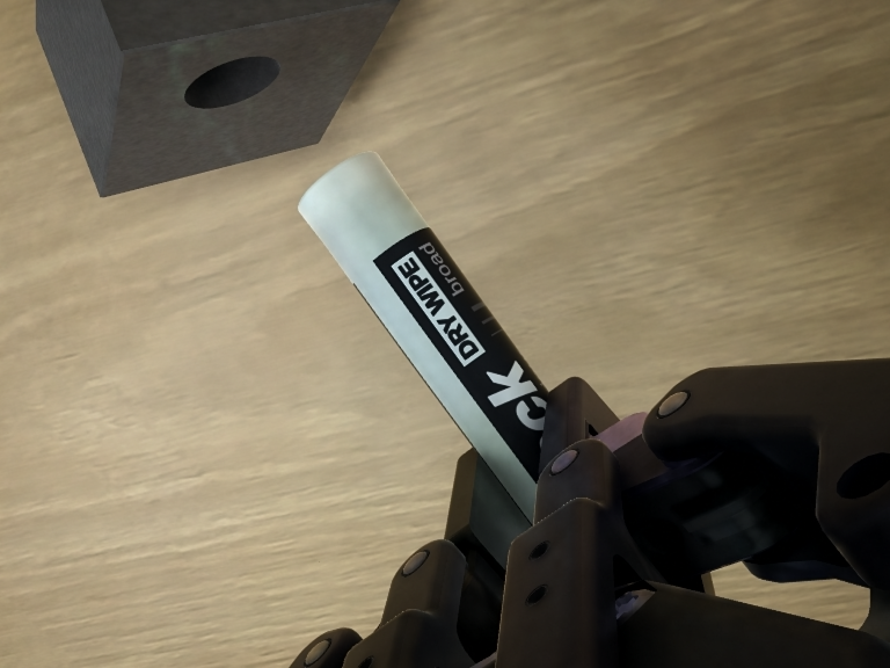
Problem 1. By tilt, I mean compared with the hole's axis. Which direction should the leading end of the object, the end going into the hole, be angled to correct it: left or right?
right

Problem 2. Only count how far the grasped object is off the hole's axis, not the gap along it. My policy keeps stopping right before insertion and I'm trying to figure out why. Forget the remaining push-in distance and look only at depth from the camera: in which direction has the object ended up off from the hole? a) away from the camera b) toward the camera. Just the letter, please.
b

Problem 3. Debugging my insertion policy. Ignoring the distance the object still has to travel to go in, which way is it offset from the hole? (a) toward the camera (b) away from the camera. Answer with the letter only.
a

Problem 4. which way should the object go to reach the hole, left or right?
left

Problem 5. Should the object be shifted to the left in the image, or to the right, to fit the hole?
It should be shifted to the left.

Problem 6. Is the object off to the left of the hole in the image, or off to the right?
It's off to the right.
